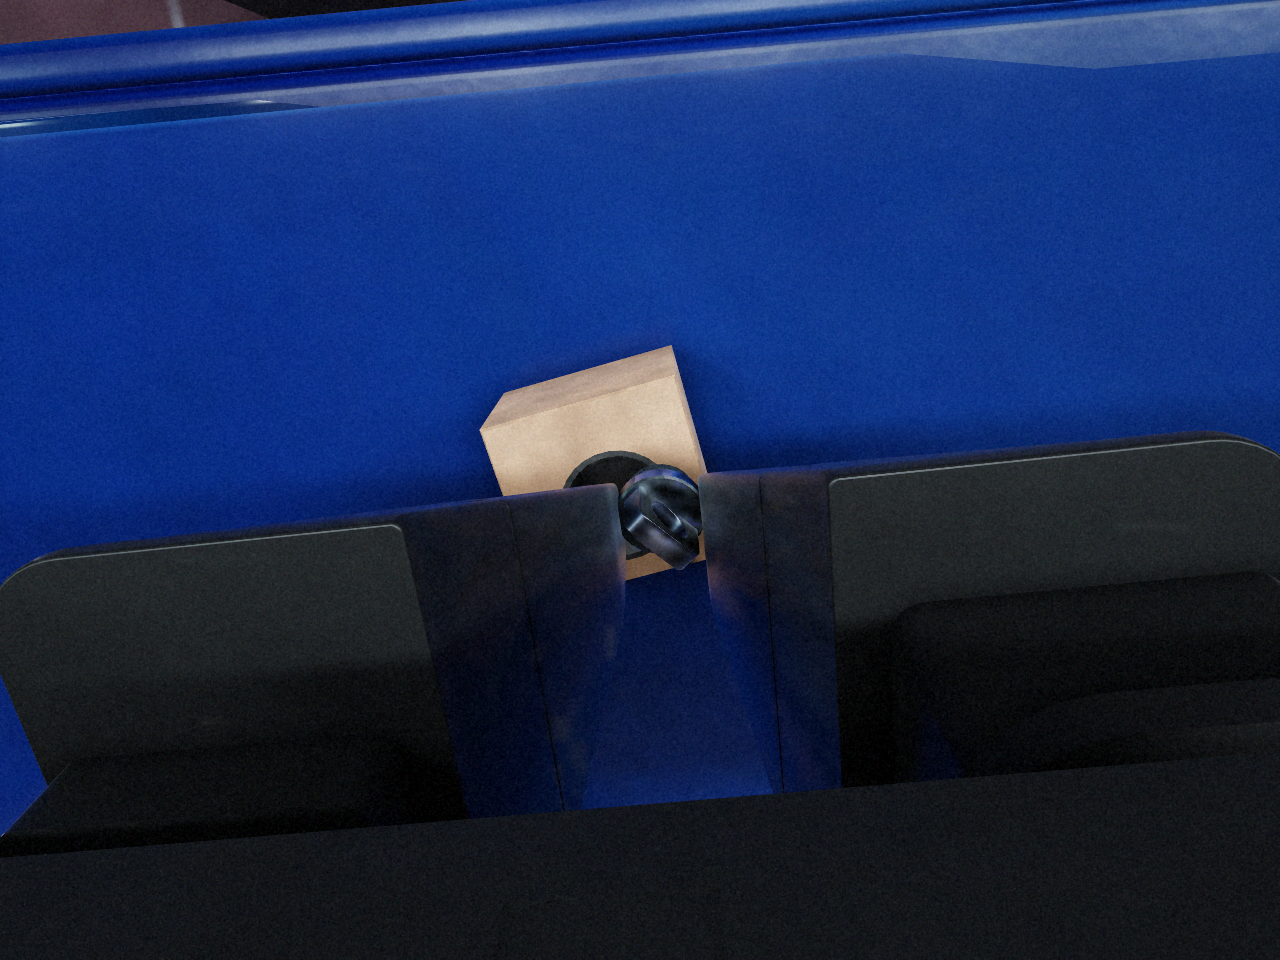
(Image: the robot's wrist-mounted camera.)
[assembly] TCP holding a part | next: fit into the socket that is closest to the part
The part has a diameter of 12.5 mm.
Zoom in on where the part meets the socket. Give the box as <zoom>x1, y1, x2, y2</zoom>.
<zoom>460, 280, 820, 640</zoom>
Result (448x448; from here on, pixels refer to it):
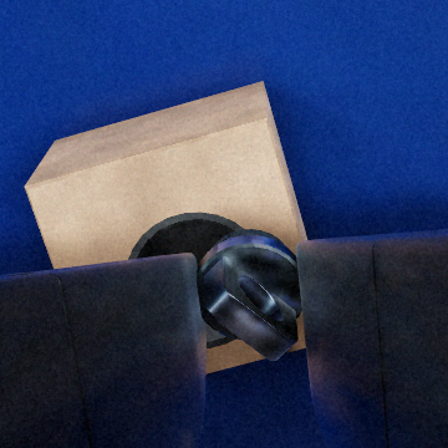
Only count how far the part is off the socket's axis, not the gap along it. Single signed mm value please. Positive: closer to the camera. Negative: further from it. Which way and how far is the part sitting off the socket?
6.8
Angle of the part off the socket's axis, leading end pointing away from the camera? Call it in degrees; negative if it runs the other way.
-10
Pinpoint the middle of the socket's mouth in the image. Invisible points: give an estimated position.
(197, 281)
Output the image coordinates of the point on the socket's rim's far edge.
(195, 342)
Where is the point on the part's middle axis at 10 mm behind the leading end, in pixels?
(250, 311)
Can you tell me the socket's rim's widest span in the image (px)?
131 px
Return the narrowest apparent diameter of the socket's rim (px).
122 px
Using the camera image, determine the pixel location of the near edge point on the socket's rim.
(199, 219)
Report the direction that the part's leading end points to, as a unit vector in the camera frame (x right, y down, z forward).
[0.00, -0.47, 0.88]
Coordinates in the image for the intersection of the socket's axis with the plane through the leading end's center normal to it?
(194, 319)
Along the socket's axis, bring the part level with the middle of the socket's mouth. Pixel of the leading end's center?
(248, 233)
